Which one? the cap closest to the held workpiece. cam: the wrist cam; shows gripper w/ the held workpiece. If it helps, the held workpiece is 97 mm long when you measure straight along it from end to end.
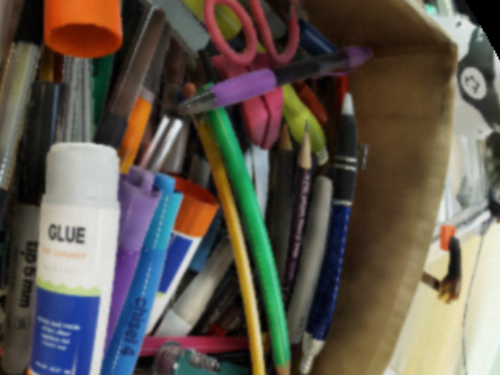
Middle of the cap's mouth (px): (83, 41)
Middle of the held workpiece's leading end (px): (83, 146)
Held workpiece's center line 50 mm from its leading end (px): (75, 293)
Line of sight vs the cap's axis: 60°
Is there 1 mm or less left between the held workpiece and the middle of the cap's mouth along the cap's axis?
No
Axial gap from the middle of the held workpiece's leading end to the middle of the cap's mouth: 40.8 mm
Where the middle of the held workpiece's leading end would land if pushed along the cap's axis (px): (82, 41)
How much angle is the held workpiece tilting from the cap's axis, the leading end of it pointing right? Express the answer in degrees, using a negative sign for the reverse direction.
0
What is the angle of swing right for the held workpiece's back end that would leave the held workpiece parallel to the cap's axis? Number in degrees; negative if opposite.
0
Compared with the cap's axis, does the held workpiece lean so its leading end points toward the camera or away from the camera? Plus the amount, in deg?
Toward, 8°
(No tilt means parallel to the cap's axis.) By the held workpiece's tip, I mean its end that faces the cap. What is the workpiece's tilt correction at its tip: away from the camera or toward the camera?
The tip needs 8° away from the camera.
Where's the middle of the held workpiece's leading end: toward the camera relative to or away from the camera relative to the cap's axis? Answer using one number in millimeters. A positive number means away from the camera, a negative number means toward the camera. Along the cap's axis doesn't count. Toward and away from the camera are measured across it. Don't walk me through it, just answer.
0.3
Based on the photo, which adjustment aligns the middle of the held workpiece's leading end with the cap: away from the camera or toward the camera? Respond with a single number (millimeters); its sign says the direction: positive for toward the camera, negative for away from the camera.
0.3
